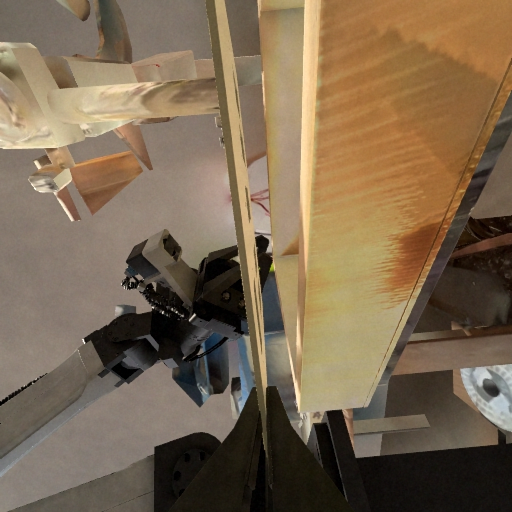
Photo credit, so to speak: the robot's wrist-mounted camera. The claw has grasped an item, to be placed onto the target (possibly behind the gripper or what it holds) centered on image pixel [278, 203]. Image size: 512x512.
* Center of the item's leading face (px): (248, 206)
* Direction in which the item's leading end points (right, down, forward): [0.99, -0.11, -0.03]
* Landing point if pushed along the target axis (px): (276, 203)
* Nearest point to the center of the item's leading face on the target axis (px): (248, 206)

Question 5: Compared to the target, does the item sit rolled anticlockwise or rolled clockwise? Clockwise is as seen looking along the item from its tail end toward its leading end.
Anticlockwise

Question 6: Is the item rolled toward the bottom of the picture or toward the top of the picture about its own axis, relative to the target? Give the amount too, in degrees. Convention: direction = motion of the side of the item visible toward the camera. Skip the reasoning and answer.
Up, 23 degrees

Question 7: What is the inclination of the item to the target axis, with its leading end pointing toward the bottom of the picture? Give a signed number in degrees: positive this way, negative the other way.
-1

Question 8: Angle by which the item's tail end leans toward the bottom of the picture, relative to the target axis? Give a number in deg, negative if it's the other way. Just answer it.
1

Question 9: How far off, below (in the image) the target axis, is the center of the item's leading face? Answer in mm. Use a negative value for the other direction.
0.1

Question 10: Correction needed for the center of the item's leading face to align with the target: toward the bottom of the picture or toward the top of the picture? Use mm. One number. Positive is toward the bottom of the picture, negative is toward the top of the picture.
-0.1

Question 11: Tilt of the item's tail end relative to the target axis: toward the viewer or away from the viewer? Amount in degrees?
Away, 1 degree

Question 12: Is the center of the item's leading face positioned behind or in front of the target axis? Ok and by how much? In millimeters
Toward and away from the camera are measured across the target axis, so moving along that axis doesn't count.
Hard to tell from this view: probably between 0.0 mm and 25.0 mm behind. A closer look or another angle would help.

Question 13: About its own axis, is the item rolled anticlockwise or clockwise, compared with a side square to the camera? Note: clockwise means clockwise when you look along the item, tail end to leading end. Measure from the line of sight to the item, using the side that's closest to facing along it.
Clockwise
